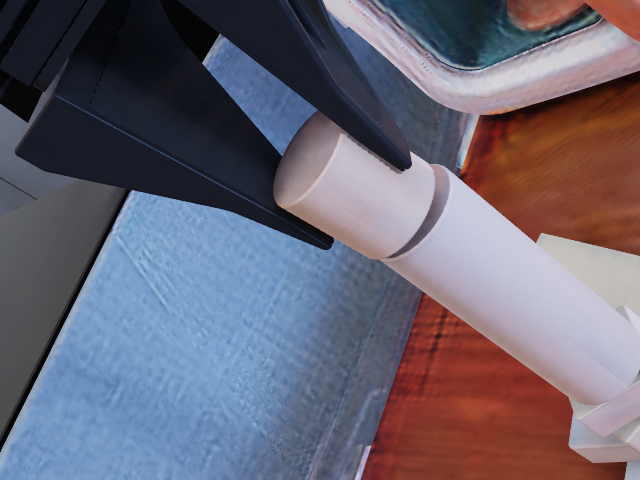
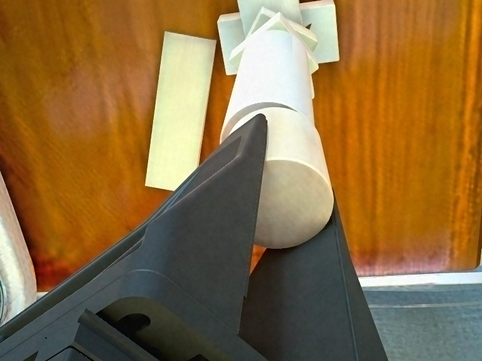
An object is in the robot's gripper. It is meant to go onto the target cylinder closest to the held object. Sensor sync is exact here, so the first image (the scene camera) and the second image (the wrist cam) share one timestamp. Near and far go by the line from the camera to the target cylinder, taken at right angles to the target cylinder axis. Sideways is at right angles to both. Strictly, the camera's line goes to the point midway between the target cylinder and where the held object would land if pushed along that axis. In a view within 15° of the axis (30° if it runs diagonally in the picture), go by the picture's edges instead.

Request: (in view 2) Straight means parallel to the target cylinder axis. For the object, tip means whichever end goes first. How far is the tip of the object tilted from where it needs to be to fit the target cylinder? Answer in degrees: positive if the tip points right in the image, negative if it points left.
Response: -4.0°

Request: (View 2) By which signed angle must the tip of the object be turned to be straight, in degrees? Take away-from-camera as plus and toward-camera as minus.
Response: +3.6°

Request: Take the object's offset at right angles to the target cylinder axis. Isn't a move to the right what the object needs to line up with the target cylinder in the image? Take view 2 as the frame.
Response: No

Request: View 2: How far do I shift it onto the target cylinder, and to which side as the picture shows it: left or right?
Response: 1.8 mm to the left
